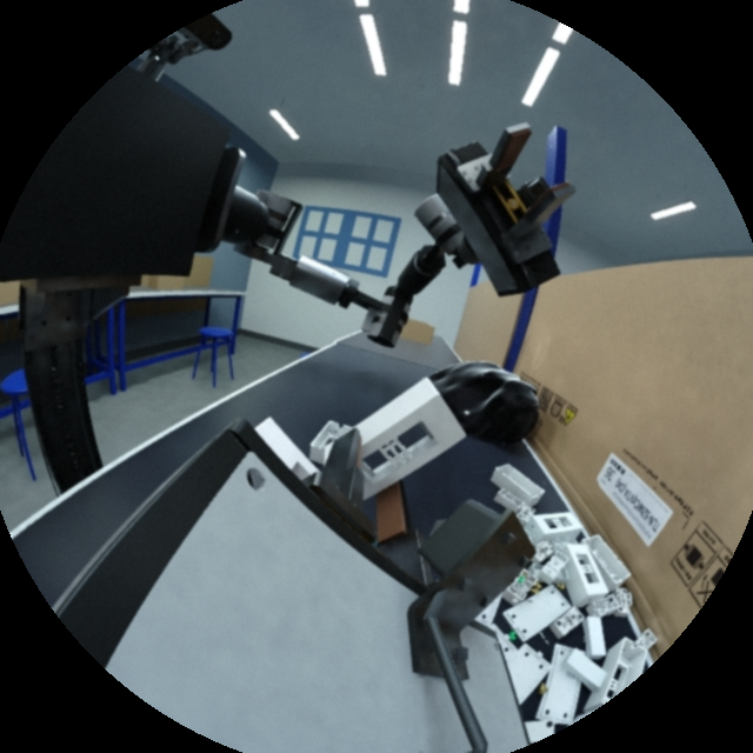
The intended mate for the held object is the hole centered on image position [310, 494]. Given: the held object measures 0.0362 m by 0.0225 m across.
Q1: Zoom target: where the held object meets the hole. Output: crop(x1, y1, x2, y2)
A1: crop(200, 350, 490, 640)
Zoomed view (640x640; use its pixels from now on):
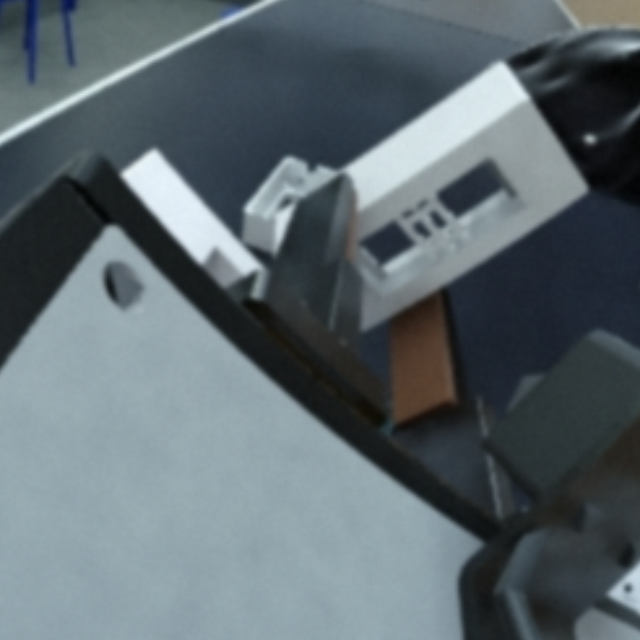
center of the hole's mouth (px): (243, 319)
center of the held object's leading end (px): (312, 279)
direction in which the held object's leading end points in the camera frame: [-0.81, 0.58, 0.12]
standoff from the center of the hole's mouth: 18 mm
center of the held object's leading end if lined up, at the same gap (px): (283, 296)
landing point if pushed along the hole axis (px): (274, 301)
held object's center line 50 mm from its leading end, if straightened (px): (449, 193)

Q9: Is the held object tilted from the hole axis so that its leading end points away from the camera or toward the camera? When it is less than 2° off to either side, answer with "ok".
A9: toward

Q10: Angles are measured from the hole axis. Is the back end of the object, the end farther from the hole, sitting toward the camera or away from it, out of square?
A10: Away from it

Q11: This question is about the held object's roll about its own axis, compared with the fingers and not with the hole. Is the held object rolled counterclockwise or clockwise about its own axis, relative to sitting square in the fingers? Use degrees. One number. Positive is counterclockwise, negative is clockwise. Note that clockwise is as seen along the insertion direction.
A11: 6.4

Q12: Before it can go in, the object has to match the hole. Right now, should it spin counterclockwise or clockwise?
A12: clockwise

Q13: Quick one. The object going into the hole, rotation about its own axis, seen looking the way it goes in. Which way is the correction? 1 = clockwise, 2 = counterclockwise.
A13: 1

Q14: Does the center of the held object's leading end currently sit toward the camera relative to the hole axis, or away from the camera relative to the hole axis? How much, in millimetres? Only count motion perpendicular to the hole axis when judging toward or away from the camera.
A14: away, 15 mm

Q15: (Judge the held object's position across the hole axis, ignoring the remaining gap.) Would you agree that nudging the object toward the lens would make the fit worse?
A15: No

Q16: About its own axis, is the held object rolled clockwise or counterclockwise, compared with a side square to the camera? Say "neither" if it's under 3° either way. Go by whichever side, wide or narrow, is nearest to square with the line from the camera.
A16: counterclockwise
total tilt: 14.9°
